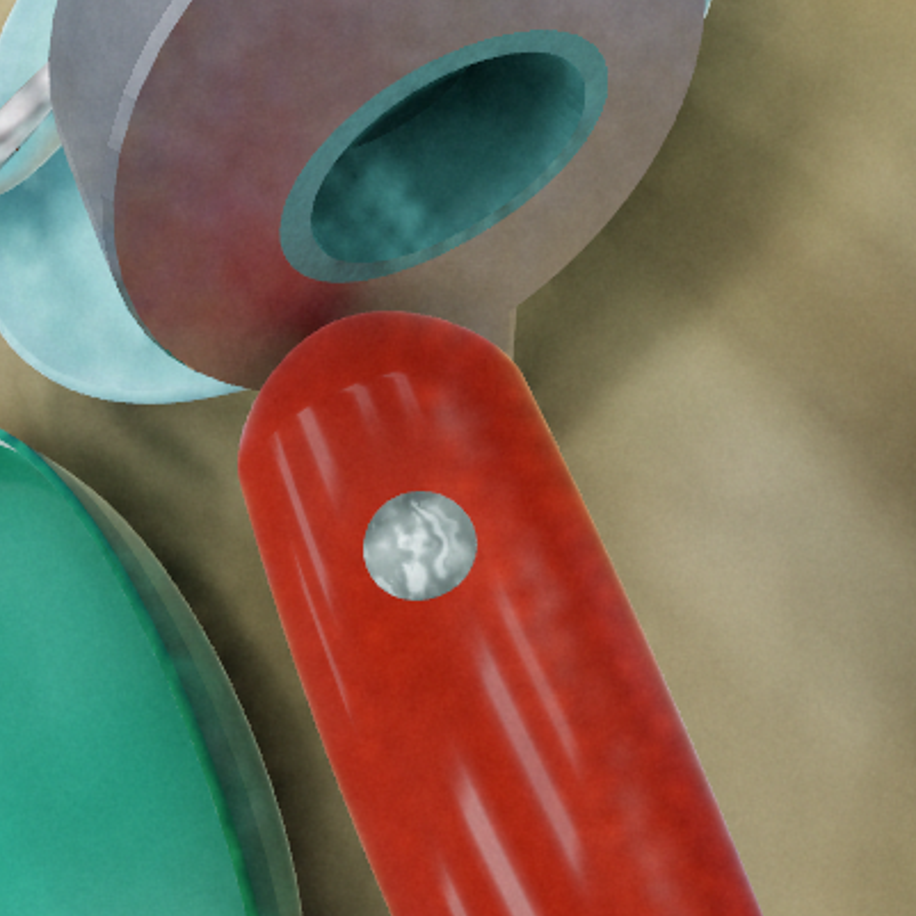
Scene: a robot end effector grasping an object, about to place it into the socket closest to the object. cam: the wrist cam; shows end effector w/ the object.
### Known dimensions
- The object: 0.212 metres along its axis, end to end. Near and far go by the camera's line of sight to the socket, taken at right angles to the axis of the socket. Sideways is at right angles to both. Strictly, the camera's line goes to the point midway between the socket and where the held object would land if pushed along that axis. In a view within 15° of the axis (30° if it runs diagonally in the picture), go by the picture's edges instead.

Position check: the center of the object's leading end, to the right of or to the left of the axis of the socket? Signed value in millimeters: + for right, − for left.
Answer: -11.6

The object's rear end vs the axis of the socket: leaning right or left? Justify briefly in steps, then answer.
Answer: Leading end at x=341, y=324
30 mm back along its center line: x=529, y=798
If it were straight, that would be at x=631, y=742
The difference has a component of 108.3 px left
At about 19.39 px/mm, that's 108.3 / 19.39 = 5.6 mm
Its rear end leans asin(5.6 / 30) = 11° that way, so its leading end points right
Final answer: left

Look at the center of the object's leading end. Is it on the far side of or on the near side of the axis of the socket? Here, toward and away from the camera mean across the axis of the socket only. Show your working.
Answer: Leading end at x=341, y=324, socket at x=458, y=159
Gap along the axis ≈ 0.4 mm
Pushed straight in, it lands at x=339, y=320
Its miss has a component of 53.7 px to the far side
Scale that way ≈ 9.66 px/mm
Offset = 53.7 / 9.66 = 5.6 mm
Final answer: far side

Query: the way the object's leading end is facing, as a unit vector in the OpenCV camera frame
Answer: [-0.35, -0.81, 0.47]

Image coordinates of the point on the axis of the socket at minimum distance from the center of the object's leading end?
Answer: x=461, y=163

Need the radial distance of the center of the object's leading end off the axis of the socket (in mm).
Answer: 12.9
